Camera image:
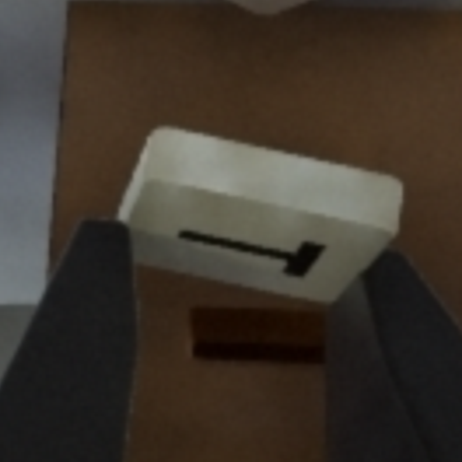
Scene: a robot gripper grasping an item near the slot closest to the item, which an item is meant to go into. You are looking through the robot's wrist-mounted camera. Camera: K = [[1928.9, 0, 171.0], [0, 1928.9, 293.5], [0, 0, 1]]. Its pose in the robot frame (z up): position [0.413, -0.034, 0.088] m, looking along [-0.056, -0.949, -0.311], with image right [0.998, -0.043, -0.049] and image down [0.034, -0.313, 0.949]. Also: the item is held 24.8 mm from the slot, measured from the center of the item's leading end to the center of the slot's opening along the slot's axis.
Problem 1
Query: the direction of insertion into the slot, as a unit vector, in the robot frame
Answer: [0.00, -1.00, 0.00]
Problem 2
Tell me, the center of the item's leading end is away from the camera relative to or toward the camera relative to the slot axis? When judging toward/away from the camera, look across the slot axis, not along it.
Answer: Toward
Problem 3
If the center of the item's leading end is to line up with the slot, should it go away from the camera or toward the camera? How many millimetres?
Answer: 1.0 mm away
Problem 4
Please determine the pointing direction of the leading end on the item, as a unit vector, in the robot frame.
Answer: [-0.20, -0.98, -0.01]
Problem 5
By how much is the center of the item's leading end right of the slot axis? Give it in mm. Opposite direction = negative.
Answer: -5.7
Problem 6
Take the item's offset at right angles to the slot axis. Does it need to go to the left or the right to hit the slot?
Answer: right
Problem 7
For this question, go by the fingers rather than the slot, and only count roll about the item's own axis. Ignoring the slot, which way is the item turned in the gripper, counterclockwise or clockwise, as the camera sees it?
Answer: It's turned clockwise in the gripper.
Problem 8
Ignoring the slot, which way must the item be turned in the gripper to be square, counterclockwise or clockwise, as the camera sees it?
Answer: It must be turned counterclockwise in the gripper.
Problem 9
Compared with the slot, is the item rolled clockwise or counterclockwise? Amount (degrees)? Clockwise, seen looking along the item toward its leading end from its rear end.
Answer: 6° clockwise
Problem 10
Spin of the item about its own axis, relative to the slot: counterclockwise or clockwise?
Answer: Clockwise
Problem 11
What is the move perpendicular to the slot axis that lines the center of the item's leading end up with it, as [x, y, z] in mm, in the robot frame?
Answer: [5.6, 0.0, -1.1]
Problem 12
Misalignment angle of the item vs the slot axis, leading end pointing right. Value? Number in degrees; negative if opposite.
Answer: -12
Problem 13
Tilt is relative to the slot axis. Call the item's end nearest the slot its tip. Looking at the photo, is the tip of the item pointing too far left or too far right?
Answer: It's pointing too far left.
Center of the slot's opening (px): [292, 336]
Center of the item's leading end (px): [227, 258]
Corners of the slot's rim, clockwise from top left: [188, 305], [398, 313], [397, 367], [185, 358]
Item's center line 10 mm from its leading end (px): [252, 218]
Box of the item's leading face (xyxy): [108, 208, 344, 308]
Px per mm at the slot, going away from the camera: 10.1
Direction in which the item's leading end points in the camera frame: [-0.16, 0.29, 0.94]
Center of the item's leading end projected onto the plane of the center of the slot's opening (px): [231, 345]
